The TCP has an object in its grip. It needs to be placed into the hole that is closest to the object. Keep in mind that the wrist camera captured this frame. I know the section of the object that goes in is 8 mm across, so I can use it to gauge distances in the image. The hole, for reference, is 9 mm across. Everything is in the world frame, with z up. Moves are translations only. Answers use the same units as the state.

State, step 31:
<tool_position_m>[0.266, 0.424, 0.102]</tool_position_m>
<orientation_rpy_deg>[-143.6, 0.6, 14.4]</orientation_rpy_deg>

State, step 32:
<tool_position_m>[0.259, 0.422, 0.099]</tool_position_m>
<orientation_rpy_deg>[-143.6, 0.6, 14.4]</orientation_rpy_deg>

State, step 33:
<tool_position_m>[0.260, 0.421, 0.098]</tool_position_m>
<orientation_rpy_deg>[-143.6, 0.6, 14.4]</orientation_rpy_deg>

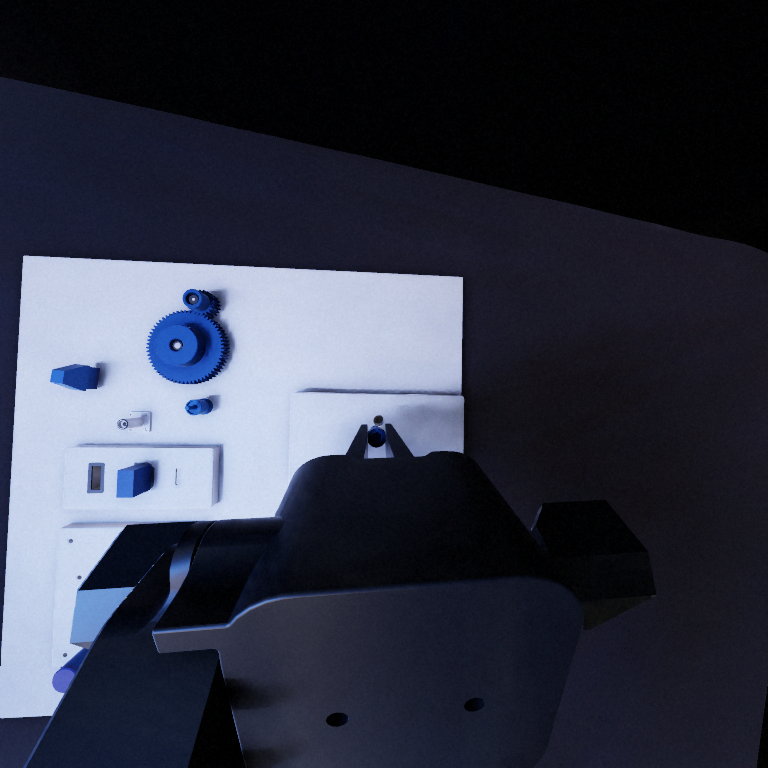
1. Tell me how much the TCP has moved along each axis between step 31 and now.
[-0.006, -0.003, -0.004]
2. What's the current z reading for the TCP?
0.098
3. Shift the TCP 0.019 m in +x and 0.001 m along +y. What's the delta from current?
[0.019, 0.001, 0.000]
